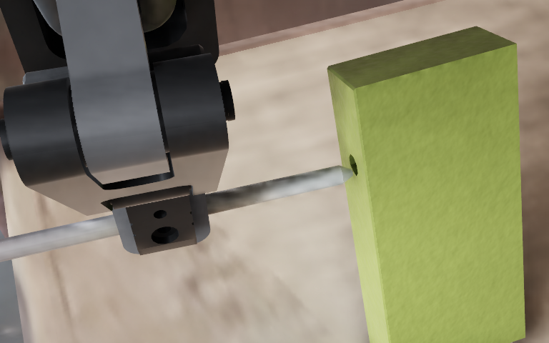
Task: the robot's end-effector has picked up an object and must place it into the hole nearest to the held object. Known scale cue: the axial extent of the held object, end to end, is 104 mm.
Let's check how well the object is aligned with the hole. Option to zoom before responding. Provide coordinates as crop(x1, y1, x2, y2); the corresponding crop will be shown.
crop(240, 130, 370, 260)
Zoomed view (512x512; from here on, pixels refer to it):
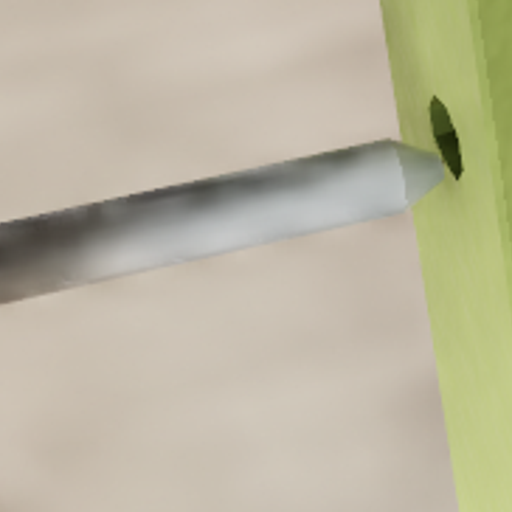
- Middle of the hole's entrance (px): (445, 138)
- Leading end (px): (440, 166)
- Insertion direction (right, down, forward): [0.95, -0.28, 0.16]
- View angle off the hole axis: 75°
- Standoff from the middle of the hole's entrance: 0.001 m
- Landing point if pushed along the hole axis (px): (457, 160)
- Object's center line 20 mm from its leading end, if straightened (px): (161, 248)

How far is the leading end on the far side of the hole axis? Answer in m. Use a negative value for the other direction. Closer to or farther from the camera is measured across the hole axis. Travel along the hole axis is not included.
-0.001

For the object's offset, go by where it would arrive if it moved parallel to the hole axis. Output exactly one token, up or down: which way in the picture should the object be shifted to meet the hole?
up

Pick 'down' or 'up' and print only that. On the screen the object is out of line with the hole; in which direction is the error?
down

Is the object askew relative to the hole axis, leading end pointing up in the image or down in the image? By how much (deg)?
4° down

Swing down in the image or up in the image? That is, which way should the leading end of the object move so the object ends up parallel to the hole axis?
Up
